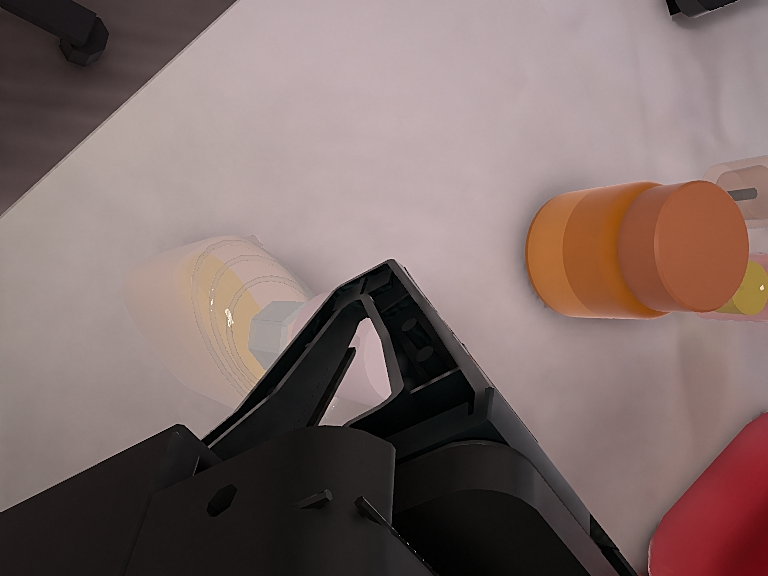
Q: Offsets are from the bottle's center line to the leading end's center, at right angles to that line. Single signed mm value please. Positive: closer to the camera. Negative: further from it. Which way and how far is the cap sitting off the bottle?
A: -2
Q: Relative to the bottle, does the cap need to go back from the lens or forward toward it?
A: Forward toward the lens, 2 mm.
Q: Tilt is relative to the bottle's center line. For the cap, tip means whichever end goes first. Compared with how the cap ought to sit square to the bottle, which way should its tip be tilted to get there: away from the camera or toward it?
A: Away from the camera
